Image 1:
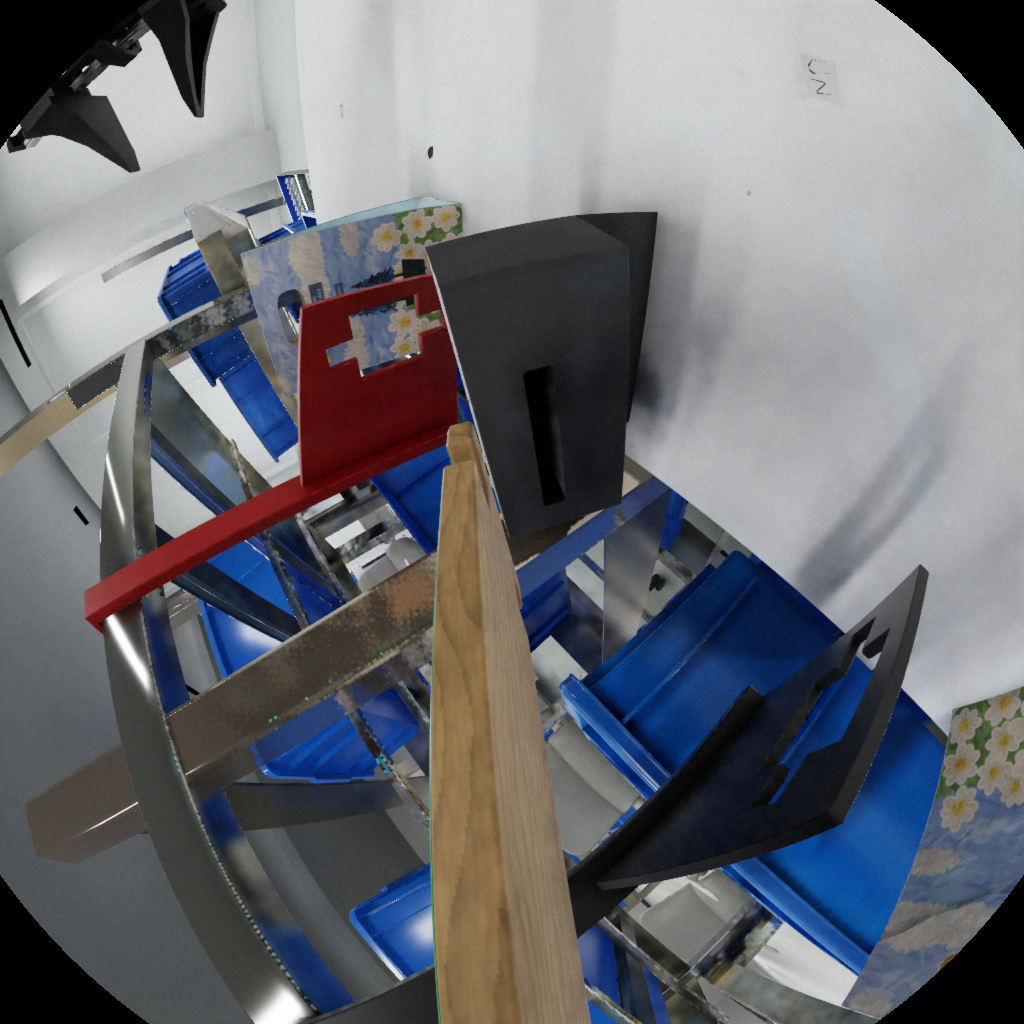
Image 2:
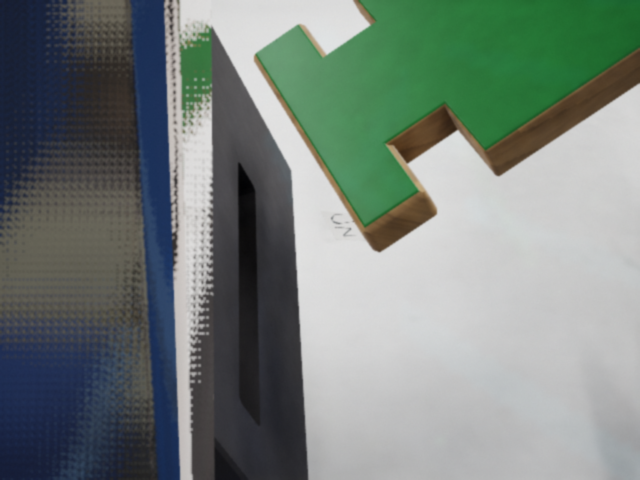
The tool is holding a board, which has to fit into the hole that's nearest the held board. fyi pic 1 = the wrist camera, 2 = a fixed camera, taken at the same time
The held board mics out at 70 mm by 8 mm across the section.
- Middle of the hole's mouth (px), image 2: [248, 282]
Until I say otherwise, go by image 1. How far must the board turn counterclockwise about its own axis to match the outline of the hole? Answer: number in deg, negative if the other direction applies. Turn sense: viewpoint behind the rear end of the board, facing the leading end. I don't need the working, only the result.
0
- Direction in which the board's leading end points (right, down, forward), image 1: [-0.10, -0.56, 0.82]
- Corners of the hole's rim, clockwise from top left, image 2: [238, 159], [255, 189], [260, 428], [239, 400]
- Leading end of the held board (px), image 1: [487, 515]
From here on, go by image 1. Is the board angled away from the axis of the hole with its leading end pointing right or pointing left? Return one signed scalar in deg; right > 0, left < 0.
+4
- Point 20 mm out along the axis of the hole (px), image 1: [565, 482]
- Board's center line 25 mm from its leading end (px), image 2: [409, 76]
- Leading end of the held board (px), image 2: [307, 146]
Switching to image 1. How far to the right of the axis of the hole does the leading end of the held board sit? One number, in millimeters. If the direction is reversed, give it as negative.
-29.2
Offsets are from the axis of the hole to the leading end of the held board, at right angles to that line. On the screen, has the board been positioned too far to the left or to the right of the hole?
It has been positioned too far to the left.
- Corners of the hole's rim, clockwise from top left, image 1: [522, 372], [553, 364], [566, 500], [544, 506]
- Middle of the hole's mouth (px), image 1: [548, 446]
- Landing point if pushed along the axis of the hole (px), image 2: [191, 184]
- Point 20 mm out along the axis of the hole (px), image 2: [331, 257]
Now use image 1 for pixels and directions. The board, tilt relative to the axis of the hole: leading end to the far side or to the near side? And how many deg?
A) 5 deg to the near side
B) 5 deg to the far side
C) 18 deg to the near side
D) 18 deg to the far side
D
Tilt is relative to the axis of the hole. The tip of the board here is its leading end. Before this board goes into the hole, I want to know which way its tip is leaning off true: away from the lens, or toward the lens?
Away from the lens
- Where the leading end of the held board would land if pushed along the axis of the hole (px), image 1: [472, 462]
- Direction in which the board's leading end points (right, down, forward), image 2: [-0.83, 0.55, 0.06]
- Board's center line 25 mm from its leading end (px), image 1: [491, 563]
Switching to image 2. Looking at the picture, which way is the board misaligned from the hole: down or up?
Up
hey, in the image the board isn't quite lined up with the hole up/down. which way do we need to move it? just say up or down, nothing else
down
